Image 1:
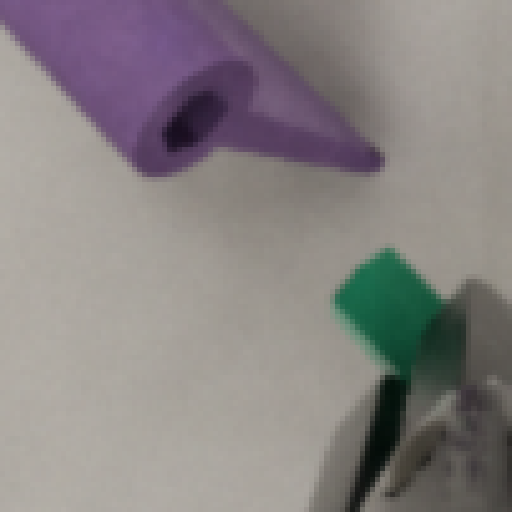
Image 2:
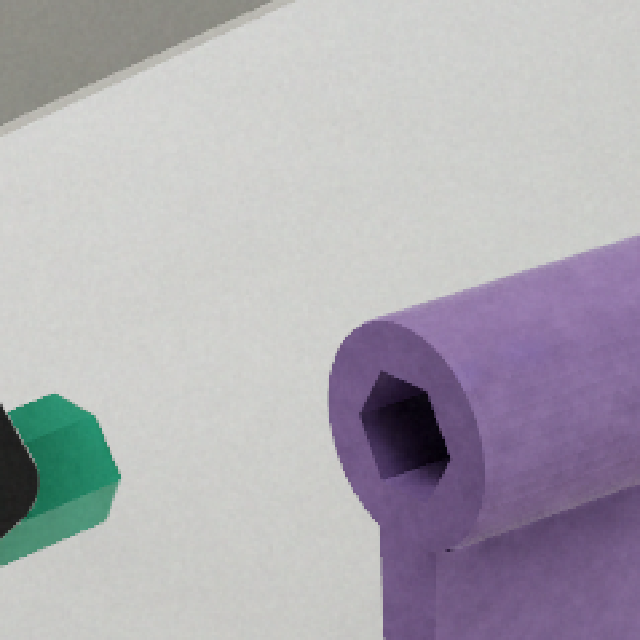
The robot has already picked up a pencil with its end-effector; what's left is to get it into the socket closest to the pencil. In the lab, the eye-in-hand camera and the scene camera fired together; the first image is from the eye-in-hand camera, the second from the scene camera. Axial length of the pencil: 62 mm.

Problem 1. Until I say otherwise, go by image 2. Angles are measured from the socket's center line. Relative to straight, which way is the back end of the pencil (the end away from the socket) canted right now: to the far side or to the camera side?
Far side

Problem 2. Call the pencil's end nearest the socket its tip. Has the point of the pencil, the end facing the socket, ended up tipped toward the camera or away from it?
Toward the camera

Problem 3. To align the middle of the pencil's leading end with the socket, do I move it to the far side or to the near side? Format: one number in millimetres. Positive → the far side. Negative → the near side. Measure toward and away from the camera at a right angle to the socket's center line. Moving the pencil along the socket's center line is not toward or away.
6.1

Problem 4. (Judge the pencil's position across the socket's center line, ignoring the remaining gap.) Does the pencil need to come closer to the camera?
No.

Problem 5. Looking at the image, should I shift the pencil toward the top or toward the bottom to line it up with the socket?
Shift it toward the bottom of the image.

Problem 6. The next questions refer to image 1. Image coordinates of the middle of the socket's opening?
[196, 119]

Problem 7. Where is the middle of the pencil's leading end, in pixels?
[358, 279]

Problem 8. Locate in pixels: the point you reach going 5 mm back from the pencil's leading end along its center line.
[397, 319]

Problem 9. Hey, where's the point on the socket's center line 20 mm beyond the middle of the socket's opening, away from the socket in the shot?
[323, 251]

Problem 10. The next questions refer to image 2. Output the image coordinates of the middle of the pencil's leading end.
[85, 454]

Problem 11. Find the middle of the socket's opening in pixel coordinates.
[404, 436]

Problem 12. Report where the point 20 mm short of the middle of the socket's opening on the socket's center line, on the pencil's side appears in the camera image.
[158, 520]

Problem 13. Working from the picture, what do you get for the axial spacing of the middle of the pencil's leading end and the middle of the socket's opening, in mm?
27.2

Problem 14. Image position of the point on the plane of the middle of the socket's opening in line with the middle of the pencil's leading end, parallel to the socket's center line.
[431, 342]

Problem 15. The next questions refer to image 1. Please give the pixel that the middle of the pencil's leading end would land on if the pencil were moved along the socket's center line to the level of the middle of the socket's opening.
[173, 88]

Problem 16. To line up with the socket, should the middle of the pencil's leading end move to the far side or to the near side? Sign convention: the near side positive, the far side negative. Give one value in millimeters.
-8.0
